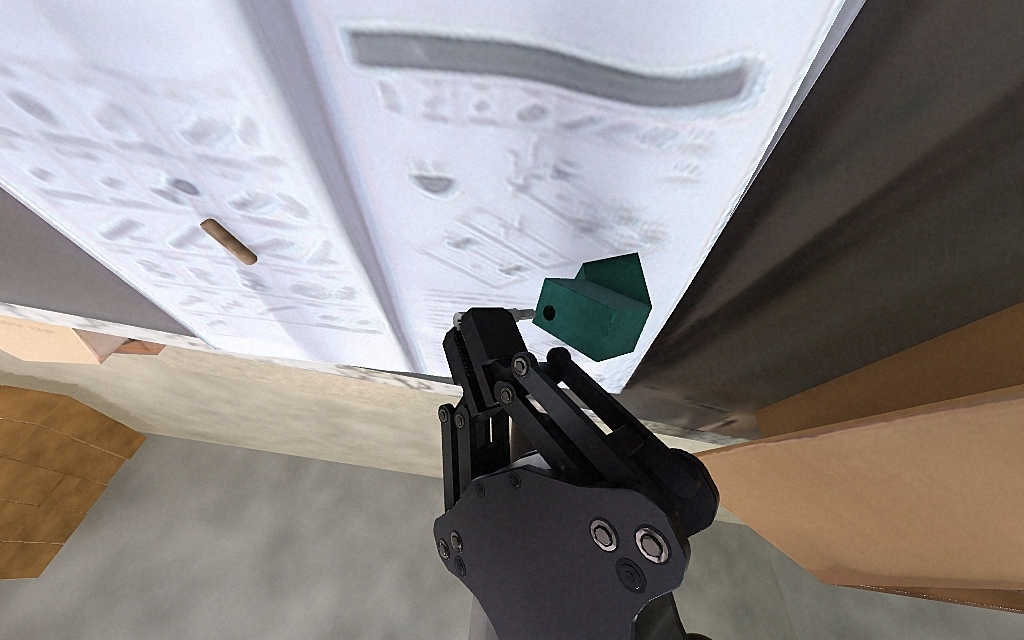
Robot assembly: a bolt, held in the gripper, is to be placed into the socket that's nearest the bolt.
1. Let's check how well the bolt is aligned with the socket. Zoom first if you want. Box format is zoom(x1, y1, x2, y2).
zoom(470, 270, 580, 380)
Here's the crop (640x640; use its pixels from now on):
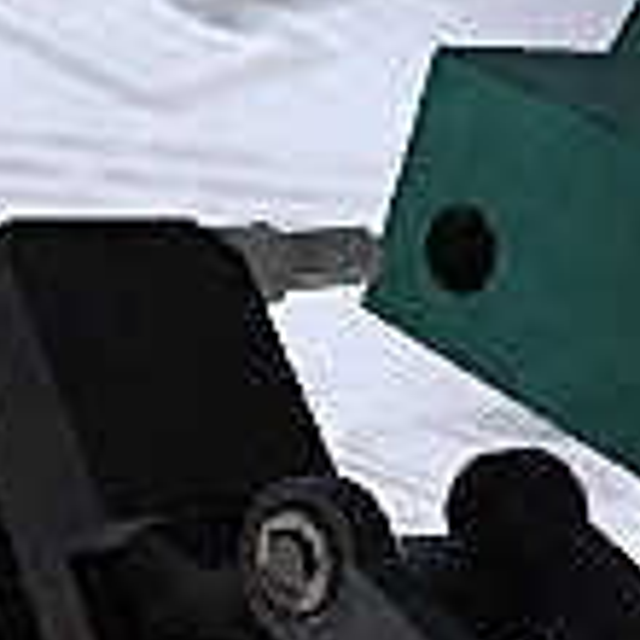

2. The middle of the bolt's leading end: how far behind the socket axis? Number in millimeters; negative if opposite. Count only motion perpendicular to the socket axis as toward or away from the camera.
-5.1

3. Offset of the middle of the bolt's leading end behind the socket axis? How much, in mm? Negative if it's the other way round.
-5.1

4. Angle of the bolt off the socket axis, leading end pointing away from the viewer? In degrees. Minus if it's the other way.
+2

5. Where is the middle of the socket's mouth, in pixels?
(460, 249)

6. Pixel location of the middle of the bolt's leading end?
(359, 254)

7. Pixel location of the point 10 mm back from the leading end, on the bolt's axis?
(264, 264)

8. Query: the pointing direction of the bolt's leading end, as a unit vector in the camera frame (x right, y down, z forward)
[0.70, -0.08, 0.71]

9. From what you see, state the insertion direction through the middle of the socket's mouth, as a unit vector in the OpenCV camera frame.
[0.73, -0.07, 0.68]

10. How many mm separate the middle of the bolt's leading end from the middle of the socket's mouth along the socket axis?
17.4 mm

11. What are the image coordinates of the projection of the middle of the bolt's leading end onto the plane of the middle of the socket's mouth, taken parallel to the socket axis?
(509, 243)

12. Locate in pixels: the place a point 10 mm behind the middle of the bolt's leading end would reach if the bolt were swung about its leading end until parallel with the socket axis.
(260, 262)
